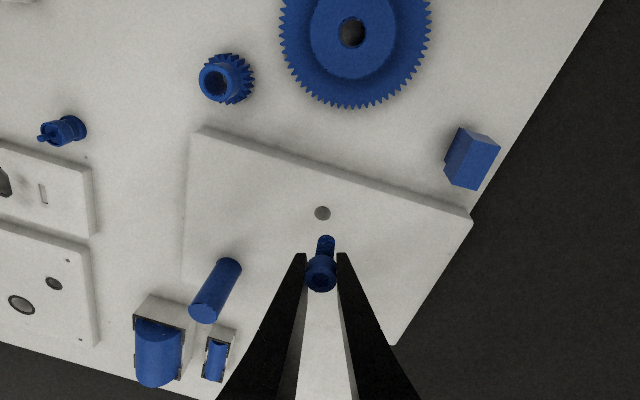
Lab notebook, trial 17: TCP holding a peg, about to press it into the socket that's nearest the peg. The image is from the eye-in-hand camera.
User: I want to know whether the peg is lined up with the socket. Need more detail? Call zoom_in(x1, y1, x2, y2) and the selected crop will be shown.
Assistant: zoom_in(270, 170, 380, 280)
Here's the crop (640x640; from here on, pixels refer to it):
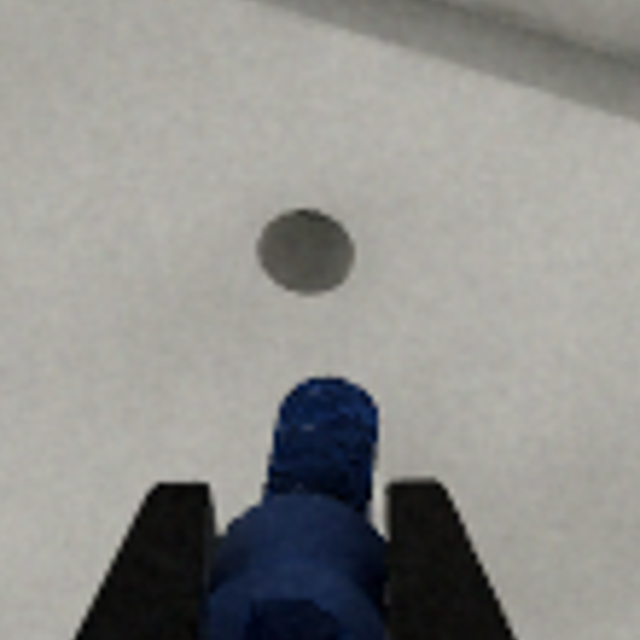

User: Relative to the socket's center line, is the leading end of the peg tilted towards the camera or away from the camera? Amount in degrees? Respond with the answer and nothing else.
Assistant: 5 degrees away

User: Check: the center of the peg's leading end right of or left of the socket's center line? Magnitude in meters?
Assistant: 0.0047 m right

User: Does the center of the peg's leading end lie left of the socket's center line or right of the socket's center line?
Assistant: Right
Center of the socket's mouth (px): [306, 253]
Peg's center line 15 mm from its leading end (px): [312, 520]
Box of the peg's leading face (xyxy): [278, 371, 379, 458]
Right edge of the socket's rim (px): [353, 263]
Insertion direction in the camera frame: [0.12, -0.47, 0.87]
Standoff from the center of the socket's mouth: 0.0240 m
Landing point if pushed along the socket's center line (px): [356, 263]
